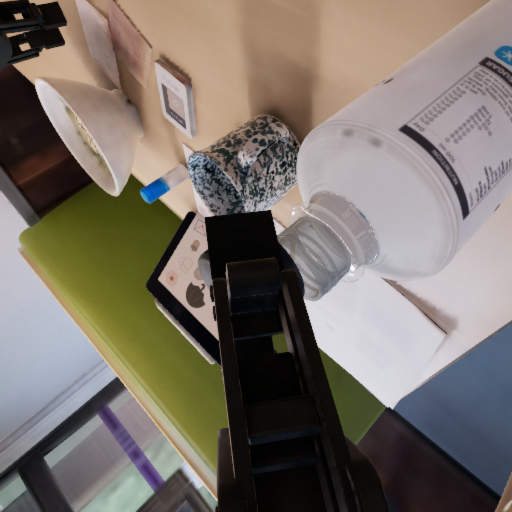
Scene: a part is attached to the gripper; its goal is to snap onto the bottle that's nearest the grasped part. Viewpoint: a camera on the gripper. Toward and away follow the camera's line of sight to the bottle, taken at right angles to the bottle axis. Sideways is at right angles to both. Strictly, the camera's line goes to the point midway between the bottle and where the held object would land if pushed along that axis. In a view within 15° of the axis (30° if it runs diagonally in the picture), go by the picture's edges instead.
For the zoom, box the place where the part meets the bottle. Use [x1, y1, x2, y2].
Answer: [180, 140, 390, 350]
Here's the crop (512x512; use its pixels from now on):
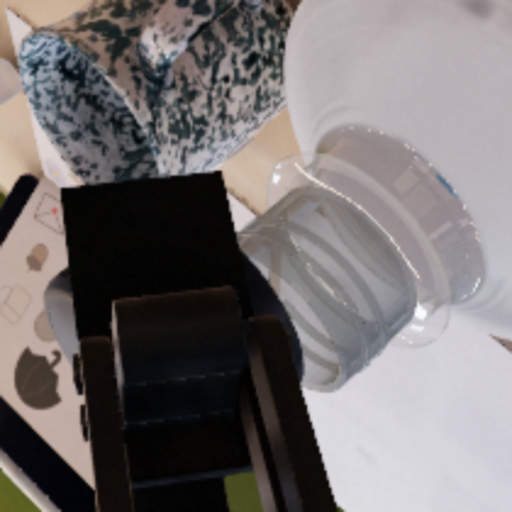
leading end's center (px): [218, 298]
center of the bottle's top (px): [273, 323]
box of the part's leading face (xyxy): [137, 199, 306, 391]
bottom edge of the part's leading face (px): [296, 388]
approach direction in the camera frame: [0.71, -0.59, 0.37]
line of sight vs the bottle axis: 65.9°
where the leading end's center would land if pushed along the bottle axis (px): [245, 275]
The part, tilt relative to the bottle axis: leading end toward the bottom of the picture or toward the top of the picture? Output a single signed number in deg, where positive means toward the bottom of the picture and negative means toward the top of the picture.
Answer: 0.5
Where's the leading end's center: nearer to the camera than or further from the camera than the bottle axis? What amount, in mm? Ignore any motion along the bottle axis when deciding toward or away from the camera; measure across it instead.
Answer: nearer, 3 mm
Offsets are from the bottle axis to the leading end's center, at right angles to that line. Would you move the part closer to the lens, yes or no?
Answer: No
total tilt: 0.6°
